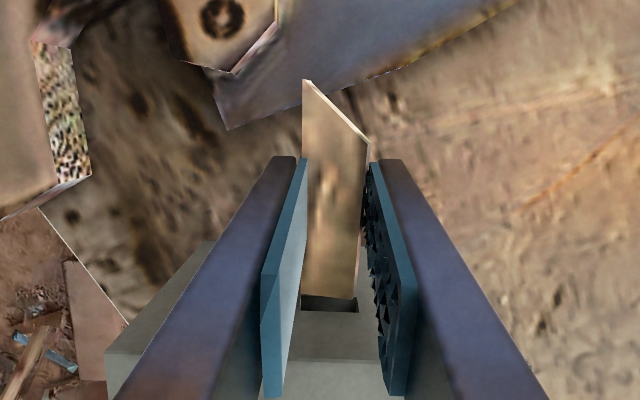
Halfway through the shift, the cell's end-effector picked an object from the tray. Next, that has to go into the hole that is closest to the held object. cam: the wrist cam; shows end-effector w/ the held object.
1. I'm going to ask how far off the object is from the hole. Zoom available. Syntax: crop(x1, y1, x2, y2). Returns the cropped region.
crop(210, 50, 560, 400)
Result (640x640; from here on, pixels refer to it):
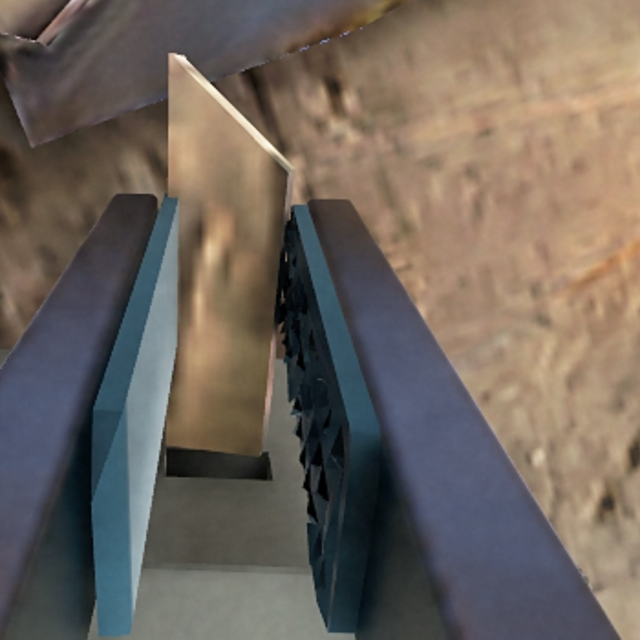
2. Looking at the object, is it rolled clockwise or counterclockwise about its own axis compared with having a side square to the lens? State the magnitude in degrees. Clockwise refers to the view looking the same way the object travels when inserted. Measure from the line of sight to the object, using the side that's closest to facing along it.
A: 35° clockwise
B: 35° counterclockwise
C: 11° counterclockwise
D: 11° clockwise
D
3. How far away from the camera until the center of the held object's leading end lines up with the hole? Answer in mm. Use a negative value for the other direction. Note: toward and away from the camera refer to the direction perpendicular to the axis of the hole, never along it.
3.5
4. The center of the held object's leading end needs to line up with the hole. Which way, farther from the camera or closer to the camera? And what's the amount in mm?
farther, 3.5 mm
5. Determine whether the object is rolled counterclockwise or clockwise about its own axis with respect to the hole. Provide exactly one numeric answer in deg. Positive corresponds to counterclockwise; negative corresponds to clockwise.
-13
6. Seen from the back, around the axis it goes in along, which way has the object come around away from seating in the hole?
Clockwise
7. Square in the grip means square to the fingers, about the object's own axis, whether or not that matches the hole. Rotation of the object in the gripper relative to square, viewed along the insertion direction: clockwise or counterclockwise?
Clockwise
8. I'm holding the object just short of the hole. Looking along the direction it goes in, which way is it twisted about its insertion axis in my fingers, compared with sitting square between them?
Clockwise
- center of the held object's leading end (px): [217, 441]
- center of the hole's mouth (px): [217, 463]
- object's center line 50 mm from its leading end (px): [234, 83]
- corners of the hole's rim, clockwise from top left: [166, 448], [268, 452], [273, 480], [162, 476]
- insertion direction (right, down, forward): [-0.03, 0.97, 0.24]
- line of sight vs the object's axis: 63°
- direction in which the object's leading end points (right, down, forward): [-0.04, 0.97, 0.24]
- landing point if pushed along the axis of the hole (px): [215, 475]
